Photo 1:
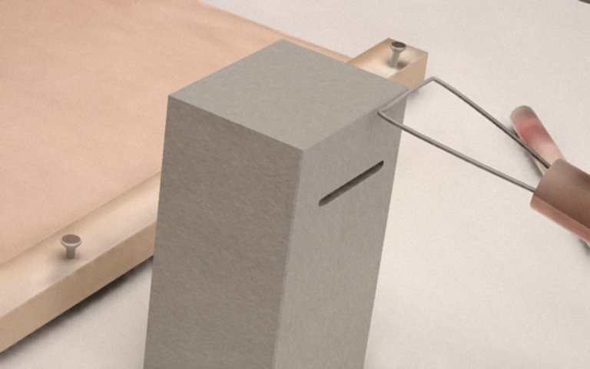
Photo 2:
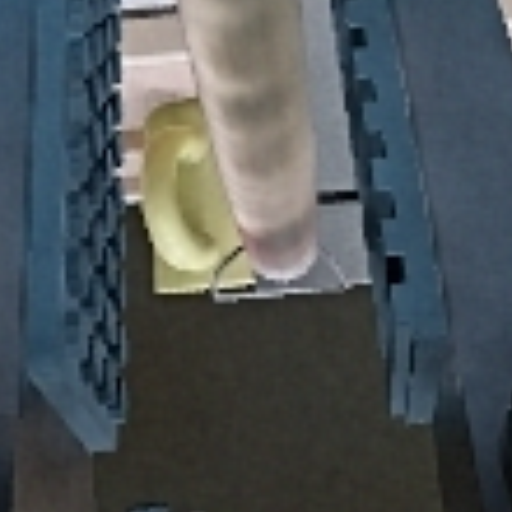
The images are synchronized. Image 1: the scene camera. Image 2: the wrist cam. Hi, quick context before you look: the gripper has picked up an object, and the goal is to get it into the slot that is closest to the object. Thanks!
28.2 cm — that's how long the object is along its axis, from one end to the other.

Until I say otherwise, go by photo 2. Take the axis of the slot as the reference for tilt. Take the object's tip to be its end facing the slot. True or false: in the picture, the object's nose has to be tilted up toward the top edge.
True
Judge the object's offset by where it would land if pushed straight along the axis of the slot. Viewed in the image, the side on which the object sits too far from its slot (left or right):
Left
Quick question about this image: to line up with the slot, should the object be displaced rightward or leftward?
It should be displaced rightward.
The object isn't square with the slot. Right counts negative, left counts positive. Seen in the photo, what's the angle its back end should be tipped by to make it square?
-3.1°
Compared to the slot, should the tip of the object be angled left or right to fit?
Left.
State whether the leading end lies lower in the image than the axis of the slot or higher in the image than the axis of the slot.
lower
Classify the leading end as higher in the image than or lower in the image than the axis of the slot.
lower
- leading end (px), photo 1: (401, 93)
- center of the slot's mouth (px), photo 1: (351, 183)
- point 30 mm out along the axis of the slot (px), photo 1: (437, 219)
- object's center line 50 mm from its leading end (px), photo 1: (541, 176)
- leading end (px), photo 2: (281, 292)
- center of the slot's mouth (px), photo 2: (349, 196)
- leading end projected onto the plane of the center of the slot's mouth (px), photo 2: (281, 292)
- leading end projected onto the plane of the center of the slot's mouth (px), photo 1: (398, 92)
